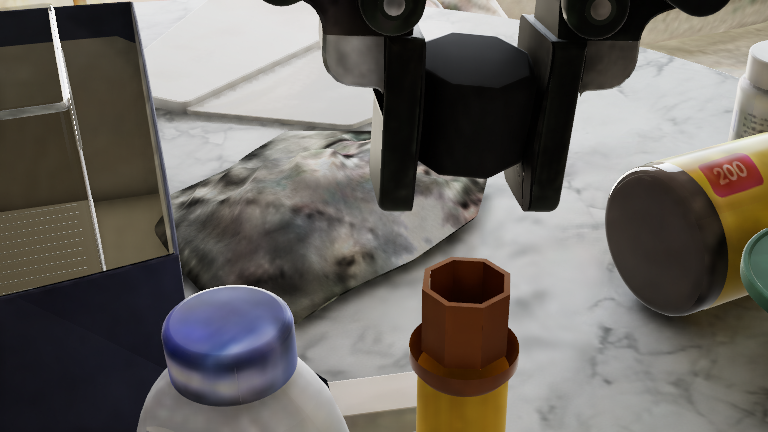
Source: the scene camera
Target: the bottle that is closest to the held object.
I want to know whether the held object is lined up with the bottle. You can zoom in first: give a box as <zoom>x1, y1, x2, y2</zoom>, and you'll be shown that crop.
<zoom>290, 20, 690, 420</zoom>
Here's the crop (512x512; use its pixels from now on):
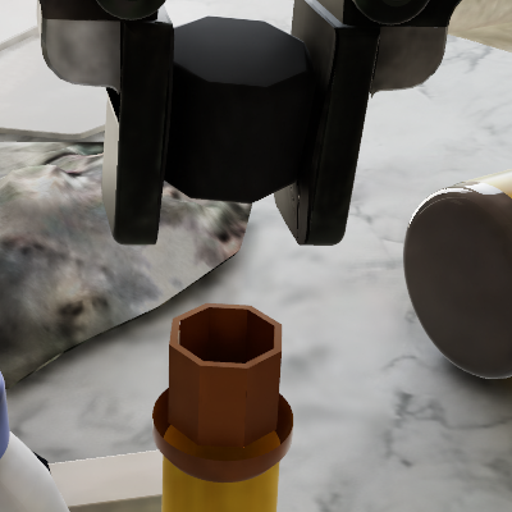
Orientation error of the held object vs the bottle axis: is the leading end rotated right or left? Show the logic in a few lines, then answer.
Leading end at [220, 163]
20 mm back along its center line: [235, 58]
If it were straight, that would be at [224, 51]
The difference has a component of 11.6 px right
At about 6.27 px/mm, that's 11.6 / 6.27 = 1.9 mm
Its top leans asin(1.9 / 20) = 5° that way, so its leading end points left
=> Left
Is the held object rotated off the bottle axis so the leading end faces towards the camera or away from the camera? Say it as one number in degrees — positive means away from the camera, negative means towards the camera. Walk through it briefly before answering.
If it were straight, the held object would be seen about 63° from end-on
It's seen about 57° from end-on
Its top leans 63 - 57 = 6° towards the camera, so its leading end points away from the camera
=> 6
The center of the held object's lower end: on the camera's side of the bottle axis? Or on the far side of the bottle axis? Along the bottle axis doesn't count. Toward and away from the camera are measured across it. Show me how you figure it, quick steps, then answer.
Leading end at [220, 163], bottle at [226, 334]
Gap along the axis ≈ 36.2 mm
Pushed straight on, it lands at [214, 340]
Its miss has a component of 6.1 px towards the camera
Scale that way ≈ 3.09 px/mm
Offset = 6.1 / 3.09 = 2.0 mm
=> Camera's side
